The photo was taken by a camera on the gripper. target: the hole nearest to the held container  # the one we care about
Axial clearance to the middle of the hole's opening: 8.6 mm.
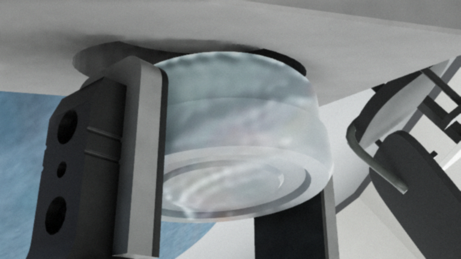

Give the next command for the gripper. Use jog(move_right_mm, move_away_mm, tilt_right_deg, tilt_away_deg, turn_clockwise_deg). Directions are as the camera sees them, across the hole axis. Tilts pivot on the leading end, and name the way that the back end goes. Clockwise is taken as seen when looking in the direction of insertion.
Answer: jog(-5.8, 0.3, -5, 19, 0)

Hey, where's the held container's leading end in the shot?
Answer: [213, 107]

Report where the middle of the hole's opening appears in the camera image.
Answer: [191, 73]

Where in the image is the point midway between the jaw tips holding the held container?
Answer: [219, 131]

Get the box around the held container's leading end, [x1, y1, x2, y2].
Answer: [109, 48, 313, 149]

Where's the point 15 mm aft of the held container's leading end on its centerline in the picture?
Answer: [217, 163]

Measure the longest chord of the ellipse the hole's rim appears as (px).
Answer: 234

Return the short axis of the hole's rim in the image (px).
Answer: 56

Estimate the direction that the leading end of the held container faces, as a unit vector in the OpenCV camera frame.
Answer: [-0.08, -0.89, 0.44]

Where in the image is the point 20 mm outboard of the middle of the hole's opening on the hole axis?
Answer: [187, 152]

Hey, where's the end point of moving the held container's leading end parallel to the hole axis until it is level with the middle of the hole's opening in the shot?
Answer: [214, 74]
